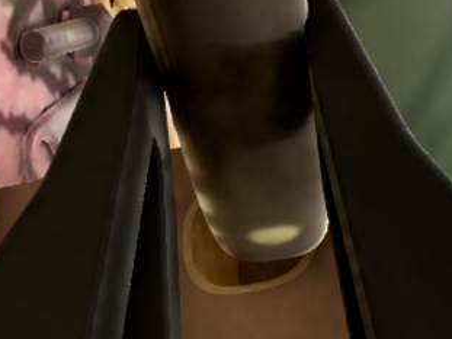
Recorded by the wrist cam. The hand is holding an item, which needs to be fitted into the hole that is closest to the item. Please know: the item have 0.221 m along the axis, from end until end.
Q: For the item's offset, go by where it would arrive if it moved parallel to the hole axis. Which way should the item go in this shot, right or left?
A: It should go left.
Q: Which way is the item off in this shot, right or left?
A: It's off to the right.
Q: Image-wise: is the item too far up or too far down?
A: Too far up
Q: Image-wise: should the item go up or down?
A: Down
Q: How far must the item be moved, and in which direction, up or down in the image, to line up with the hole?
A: 1.2 mm down
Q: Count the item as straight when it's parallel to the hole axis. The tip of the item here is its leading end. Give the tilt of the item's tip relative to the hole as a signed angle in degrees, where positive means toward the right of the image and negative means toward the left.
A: -15°
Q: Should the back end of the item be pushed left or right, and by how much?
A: Left, 15°
